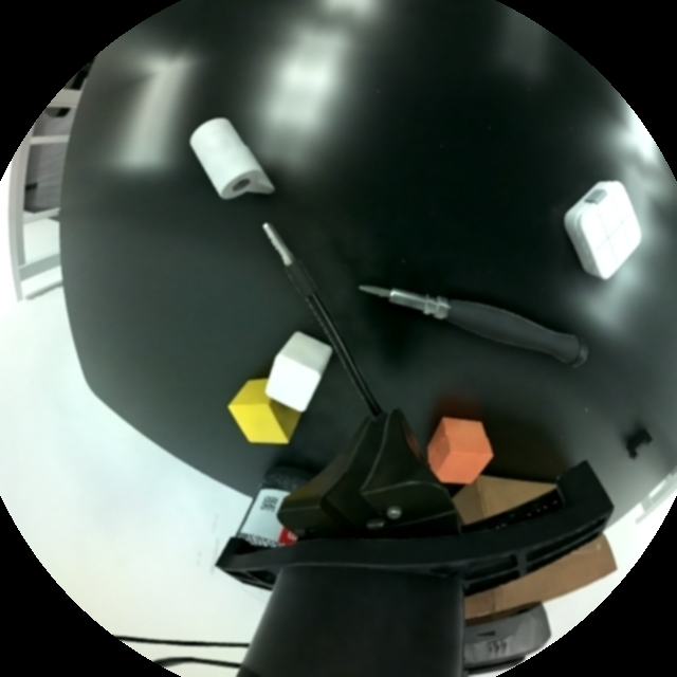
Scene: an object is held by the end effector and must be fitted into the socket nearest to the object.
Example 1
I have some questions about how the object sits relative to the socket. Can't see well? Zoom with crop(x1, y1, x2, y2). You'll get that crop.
crop(170, 140, 340, 310)
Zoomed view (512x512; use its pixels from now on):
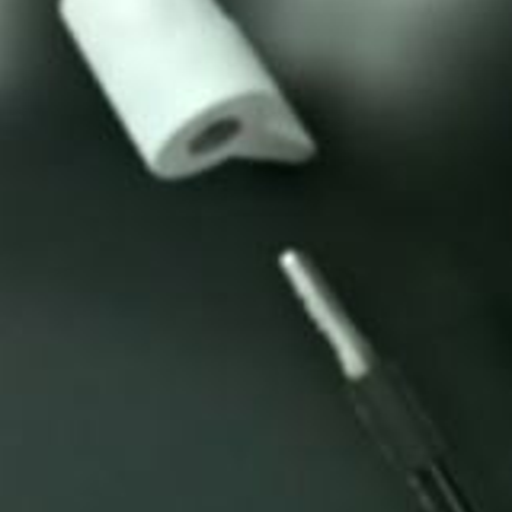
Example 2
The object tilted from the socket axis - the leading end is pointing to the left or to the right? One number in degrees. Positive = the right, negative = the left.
0
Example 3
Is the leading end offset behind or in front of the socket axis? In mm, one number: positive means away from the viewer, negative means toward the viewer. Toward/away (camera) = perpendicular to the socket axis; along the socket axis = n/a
-1.8
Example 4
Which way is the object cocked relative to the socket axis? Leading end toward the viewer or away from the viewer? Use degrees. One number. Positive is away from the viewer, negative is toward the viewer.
0
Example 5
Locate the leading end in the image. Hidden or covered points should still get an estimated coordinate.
(290, 255)
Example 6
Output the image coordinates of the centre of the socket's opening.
(215, 135)
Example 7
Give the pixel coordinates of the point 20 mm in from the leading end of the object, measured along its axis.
(363, 372)
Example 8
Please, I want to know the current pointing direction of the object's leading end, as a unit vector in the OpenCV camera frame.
[-0.50, -0.81, -0.30]
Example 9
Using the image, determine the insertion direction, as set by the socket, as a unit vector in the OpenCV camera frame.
[-0.50, -0.81, -0.30]
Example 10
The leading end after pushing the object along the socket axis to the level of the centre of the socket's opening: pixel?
(214, 131)
